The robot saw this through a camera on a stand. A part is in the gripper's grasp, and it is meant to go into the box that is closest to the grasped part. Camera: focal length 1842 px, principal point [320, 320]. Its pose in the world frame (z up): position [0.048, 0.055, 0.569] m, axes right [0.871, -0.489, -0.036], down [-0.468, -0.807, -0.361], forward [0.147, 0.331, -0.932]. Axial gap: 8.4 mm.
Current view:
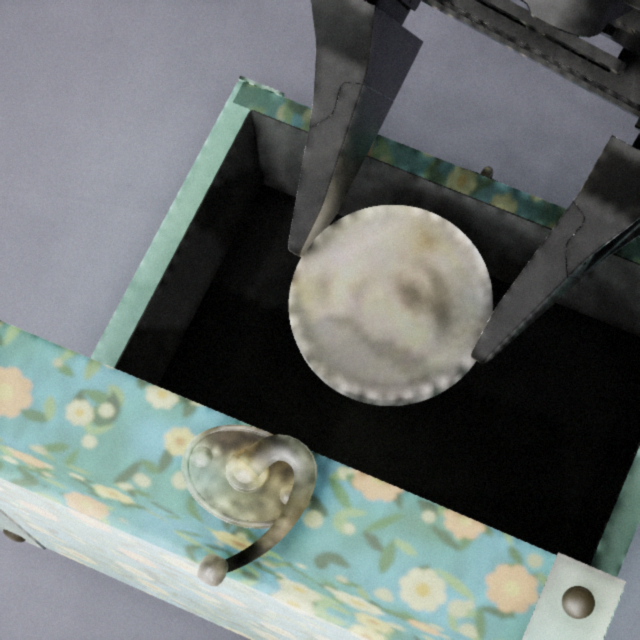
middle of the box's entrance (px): [400, 349]
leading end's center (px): [391, 309]
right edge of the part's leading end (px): [493, 308]
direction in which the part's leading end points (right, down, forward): [0.10, 0.28, 0.95]
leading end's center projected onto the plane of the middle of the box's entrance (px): [391, 320]

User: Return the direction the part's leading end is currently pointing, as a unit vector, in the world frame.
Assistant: [0.10, 0.04, -0.99]

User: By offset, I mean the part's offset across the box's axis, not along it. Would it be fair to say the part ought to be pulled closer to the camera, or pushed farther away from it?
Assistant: pulled

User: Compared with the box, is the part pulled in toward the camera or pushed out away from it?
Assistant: Pushed out

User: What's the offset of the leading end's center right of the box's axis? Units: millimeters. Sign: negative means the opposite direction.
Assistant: -2.4

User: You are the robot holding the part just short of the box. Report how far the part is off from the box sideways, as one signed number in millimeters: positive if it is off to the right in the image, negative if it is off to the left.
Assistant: -2.4 mm

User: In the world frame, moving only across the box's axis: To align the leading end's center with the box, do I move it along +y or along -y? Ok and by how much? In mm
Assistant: 8.9 mm -y

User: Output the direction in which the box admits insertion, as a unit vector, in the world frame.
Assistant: [0.00, 0.00, -1.00]

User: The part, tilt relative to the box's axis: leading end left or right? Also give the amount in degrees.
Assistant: 4° right

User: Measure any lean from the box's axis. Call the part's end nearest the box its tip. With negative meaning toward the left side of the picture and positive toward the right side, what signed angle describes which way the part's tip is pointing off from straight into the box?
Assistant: +4°

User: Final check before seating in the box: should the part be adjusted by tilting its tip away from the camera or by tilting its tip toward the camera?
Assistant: It should be adjusted by tilting its tip 5° toward the camera.

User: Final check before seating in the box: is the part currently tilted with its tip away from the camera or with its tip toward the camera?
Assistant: It is tilted with its tip 5° away from the camera.
